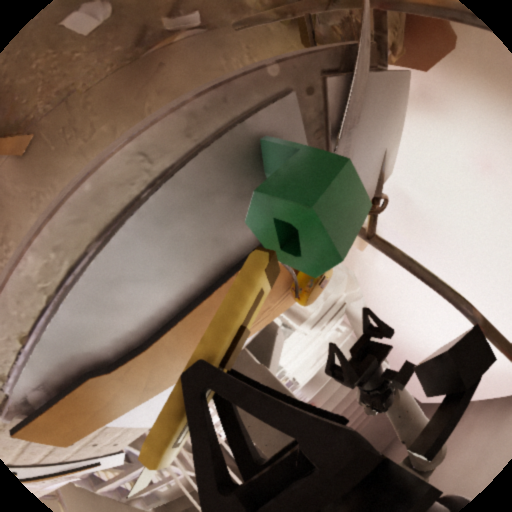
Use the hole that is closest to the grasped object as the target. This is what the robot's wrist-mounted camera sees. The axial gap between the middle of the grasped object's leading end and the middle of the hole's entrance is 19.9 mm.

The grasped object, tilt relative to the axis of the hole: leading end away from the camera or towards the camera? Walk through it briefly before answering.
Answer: If it were straight, the grasped object would be seen about 66° from end-on
It's seen about 62° from end-on
Its back end leans 66 - 62 = 4° towards the camera, so its leading end points away from the camera
So: Away
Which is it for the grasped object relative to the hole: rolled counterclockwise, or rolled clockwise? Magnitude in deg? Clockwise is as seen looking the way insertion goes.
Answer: 1° clockwise
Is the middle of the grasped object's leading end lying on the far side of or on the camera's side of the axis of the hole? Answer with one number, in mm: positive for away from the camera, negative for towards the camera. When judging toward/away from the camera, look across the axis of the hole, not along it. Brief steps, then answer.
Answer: Leading end at [269, 259], hole at [288, 239]
Gap along the axis ≈ 19.9 mm
Pushed straight in, it lands at [286, 238]
Its miss has a component of 0.4 px away from the camera
Scale that way ≈ 0.76 px/mm
Offset = 0.4 / 0.76 = 0.5 mm
So: 0.5
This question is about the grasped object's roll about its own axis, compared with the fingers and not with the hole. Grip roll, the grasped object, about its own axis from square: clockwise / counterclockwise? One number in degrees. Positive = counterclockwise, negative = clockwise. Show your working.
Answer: Across its leading end, its midline runs from [260, 256] to [278, 261]
Square in the fingers, that would run from [260, 256] to [278, 261]
So it's rolled about 0°
So: 0
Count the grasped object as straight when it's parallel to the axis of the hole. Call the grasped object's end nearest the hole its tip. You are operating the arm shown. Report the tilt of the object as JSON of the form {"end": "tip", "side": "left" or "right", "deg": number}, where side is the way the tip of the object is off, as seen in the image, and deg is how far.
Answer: {"end": "tip", "side": "left", "deg": 9}
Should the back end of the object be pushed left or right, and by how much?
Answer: Left, 9°
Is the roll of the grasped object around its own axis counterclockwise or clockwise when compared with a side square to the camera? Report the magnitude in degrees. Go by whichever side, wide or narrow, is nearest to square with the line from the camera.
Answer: 26° counterclockwise
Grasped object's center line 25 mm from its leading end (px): [251, 291]
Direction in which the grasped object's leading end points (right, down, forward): [0.44, -0.77, 0.46]
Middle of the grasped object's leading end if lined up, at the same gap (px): [271, 260]
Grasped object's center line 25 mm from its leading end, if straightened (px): [245, 288]
